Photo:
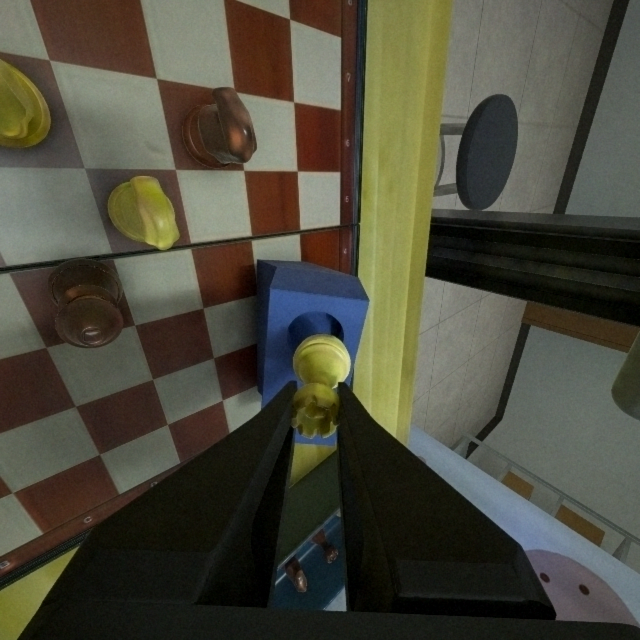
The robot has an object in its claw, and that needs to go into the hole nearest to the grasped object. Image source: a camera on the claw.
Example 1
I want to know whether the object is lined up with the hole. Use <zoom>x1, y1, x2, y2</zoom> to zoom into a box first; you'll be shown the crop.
<zoom>220, 250, 410, 440</zoom>
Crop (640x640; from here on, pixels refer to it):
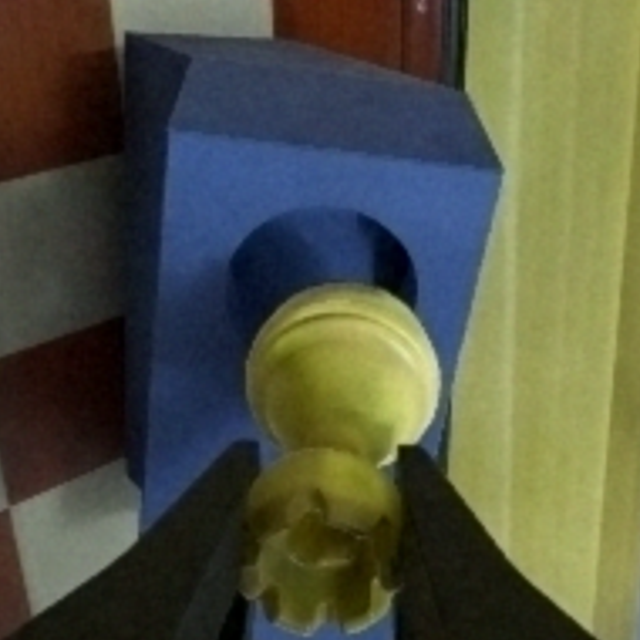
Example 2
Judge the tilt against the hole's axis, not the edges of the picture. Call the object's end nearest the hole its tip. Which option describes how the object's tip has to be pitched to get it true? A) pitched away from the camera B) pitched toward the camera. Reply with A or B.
B
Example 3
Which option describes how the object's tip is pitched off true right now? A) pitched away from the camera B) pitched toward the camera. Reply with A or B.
A
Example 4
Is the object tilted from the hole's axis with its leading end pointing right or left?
Right
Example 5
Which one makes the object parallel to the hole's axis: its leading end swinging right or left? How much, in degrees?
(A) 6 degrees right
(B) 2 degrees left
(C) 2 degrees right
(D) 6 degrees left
D
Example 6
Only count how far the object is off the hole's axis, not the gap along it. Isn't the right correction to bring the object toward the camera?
Yes
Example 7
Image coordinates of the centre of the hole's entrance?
x=321, y=293
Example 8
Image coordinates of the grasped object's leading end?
x=345, y=356
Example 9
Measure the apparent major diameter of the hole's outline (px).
194
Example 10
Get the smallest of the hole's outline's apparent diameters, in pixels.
167
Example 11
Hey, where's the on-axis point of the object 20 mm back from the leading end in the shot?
x=334, y=441
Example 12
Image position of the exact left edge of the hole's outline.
x=223, y=299
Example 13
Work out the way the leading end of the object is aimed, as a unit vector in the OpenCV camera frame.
[0.07, -0.38, 0.92]
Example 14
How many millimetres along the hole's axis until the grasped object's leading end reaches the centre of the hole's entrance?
12.2 mm
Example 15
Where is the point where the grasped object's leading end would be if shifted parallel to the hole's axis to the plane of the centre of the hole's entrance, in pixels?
x=342, y=310
